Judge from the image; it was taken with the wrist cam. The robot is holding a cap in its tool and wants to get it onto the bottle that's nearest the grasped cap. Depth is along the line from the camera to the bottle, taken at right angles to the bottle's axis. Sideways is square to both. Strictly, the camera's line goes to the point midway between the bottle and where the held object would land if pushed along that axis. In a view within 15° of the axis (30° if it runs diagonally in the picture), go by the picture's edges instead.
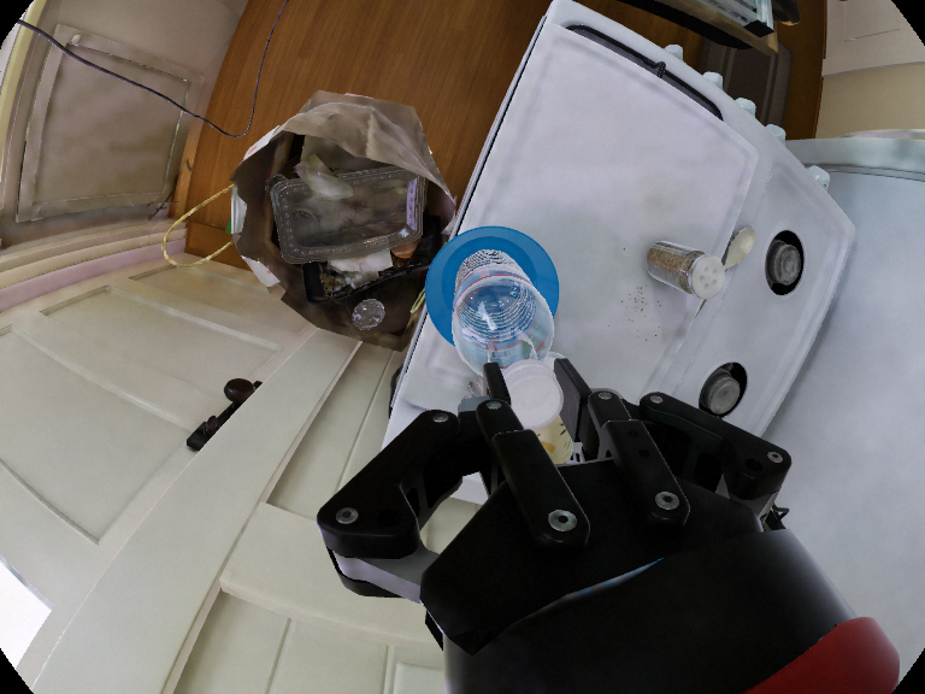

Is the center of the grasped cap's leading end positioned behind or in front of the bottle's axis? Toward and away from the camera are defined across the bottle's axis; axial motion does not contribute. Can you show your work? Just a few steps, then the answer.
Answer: Leading end at (526, 388), bottle at (513, 361)
Gap along the axis ≈ 20.5 mm
Pushed straight on, it lands at (520, 369)
Its miss has a component of 9.1 px away from the viewer
Scale that way ≈ 1.81 px/mm
Offset = 9.1 / 1.81 = 5.0 mm
So: behind
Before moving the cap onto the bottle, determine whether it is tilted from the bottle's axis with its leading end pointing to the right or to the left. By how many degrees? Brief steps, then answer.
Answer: Leading end at (526, 388)
10 mm back along its center line: (531, 398)
If it were straight, that would be at (530, 399)
The difference has a component of 0.7 px to the right
At about 2.34 px/mm, that's 0.7 / 2.34 = 0.3 mm
Its back end leans asin(0.3 / 10) = 2° that way, so its leading end points to the left
So: left, 2°
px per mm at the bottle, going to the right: 2.0
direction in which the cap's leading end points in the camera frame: [-0.04, -0.36, 0.93]
